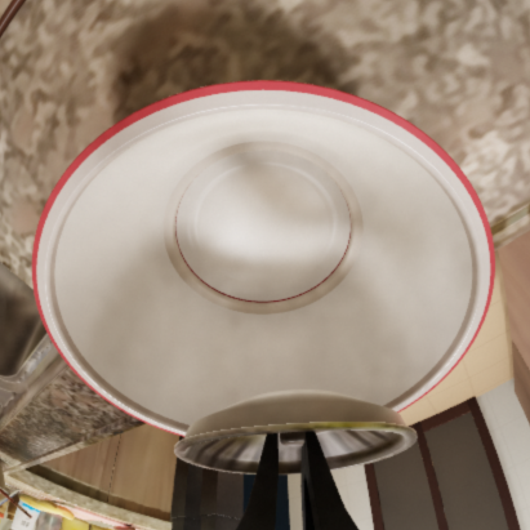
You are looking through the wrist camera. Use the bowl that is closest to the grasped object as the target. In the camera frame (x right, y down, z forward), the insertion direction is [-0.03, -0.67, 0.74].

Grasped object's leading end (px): (294, 413)
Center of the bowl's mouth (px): (264, 346)
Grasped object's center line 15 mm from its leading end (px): (296, 452)
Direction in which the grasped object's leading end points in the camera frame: [-0.02, -0.79, 0.61]
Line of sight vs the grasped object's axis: 72 deg
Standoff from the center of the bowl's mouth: 11 mm
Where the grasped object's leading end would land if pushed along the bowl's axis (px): (292, 389)
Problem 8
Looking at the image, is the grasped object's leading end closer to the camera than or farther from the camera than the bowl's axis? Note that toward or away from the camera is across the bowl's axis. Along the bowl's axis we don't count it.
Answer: Farther
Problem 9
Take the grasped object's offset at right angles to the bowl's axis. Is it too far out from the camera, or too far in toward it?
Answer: Too far out from the camera, 27 mm.
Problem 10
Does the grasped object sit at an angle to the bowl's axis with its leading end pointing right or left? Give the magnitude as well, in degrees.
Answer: Right, 1 deg
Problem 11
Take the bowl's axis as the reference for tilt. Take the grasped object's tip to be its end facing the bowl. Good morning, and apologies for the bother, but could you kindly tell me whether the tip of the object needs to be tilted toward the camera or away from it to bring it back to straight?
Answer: Away
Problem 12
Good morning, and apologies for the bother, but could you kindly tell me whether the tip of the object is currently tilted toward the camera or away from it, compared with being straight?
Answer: Toward
